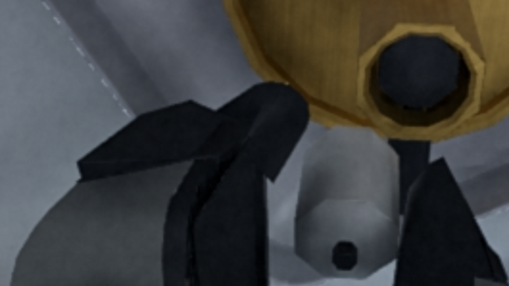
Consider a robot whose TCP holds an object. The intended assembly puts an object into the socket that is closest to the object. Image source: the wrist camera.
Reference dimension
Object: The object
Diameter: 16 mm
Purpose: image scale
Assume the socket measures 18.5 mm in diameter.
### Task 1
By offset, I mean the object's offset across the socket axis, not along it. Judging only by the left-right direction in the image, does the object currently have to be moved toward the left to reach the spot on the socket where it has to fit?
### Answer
No
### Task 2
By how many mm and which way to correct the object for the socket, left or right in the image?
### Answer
12.3 mm right
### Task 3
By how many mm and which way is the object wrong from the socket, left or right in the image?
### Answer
12.3 mm left
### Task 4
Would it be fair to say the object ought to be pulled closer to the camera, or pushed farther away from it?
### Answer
pulled
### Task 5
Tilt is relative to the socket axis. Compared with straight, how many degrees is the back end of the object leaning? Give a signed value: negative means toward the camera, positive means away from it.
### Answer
+4.9°
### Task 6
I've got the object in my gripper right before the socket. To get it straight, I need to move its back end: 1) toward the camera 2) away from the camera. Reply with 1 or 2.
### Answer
1
